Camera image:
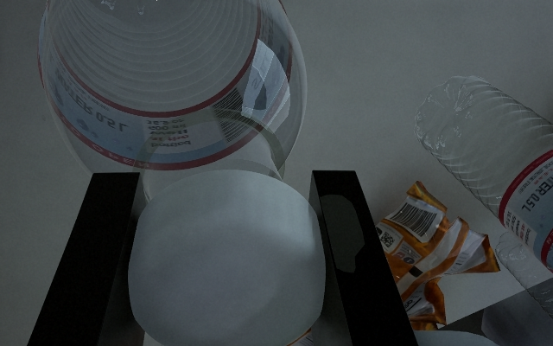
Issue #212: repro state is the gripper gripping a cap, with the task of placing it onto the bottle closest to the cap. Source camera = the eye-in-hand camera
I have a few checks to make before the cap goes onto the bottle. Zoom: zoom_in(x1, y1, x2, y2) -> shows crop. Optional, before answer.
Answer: zoom_in(80, 96, 330, 346)
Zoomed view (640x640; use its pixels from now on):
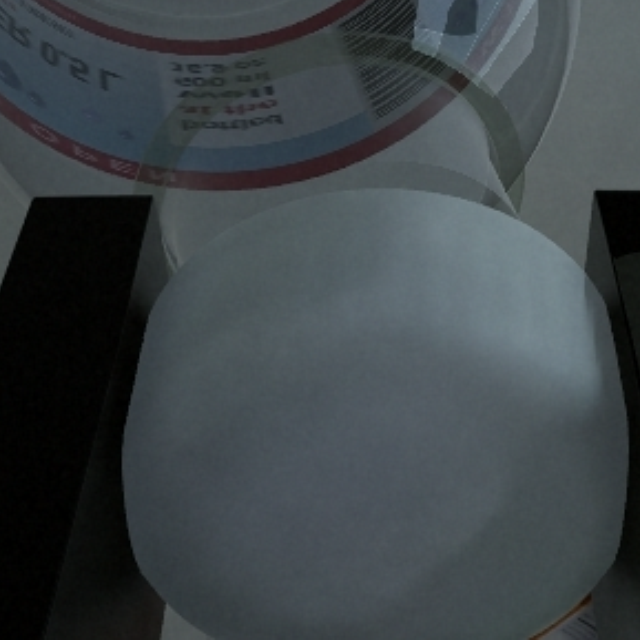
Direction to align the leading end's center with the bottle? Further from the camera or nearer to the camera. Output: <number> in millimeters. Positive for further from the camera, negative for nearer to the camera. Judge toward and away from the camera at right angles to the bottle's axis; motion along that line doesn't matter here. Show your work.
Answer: Leading end at [383, 378], bottle at [367, 305]
Gap along the axis ≈ 6.2 mm
Pushed straight on, it lands at [362, 310]
Its miss has a component of 3.6 px further from the camera
Scale that way ≈ 11.35 px/mm
Offset = 3.6 / 11.35 = 0.3 mm
Final answer: -0.3
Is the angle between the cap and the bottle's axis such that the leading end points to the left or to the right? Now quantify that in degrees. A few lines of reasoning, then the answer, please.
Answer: Leading end at [383, 378]
10 mm back along its center line: [381, 508]
If it were straight, that would be at [423, 509]
The difference has a component of 39.7 px to the left
At about 18.91 px/mm, that's 39.7 / 18.91 = 2.1 mm
Its rear end leans asin(2.1 / 10) = 12° that way, so its leading end points to the right
Final answer: right, 12 degrees
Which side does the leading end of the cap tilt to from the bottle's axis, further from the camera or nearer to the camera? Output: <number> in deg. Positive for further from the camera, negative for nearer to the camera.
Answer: 5
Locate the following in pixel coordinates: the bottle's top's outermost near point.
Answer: [324, 169]
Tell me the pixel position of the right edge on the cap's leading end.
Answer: [616, 336]
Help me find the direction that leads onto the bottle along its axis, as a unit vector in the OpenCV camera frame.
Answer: [-0.29, -0.59, 0.75]
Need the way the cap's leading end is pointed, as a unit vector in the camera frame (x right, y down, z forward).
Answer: [-0.07, -0.57, 0.82]
